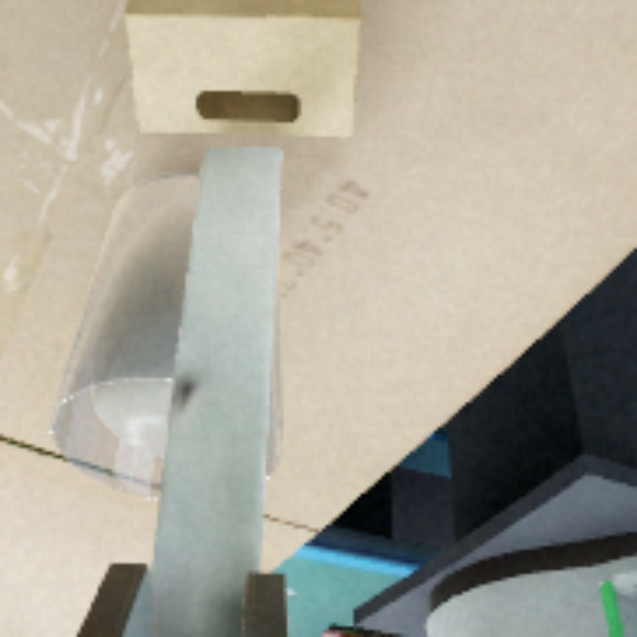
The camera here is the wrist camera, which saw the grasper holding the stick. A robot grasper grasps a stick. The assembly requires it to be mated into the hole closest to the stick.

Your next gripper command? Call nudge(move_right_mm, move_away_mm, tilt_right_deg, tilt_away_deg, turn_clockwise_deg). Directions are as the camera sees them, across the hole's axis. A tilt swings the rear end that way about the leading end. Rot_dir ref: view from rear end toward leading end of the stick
nudge(0.1, -13.7, 0, -1, 6)
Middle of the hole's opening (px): [248, 106]
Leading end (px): [242, 151]
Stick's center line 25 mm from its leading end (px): [235, 221]
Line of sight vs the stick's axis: 42 deg
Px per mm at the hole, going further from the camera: 3.2
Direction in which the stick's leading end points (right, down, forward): [0.05, -0.74, 0.68]
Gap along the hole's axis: 0.2 cm
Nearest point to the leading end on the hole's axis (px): [247, 110]
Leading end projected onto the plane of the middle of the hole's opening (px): [243, 148]
